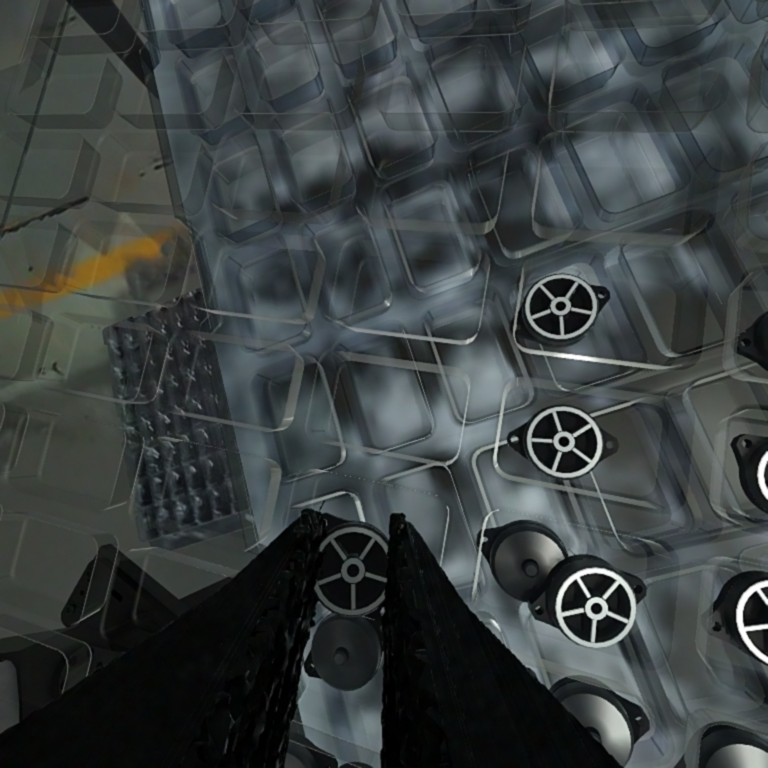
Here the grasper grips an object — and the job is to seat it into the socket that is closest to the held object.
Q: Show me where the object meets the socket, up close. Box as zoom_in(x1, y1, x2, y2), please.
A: zoom_in(220, 410, 510, 700)
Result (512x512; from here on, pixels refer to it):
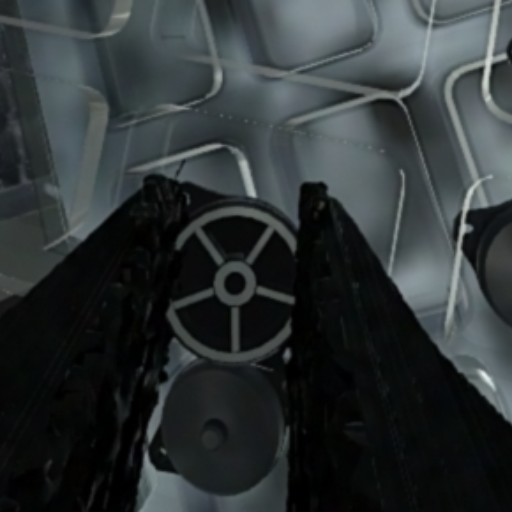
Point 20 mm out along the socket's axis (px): (208, 243)
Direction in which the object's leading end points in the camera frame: [-0.05, 0.21, 0.98]
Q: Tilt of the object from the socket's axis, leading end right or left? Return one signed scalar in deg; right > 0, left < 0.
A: -16
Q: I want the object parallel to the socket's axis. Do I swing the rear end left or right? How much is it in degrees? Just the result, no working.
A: Left, 16°
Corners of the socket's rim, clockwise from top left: (139, 96), (411, 154), (380, 350), (103, 273)
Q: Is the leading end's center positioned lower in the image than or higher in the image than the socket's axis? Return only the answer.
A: Lower
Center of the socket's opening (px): (252, 215)
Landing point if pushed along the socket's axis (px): (263, 250)
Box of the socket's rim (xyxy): [103, 96, 411, 350]
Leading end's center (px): (235, 273)
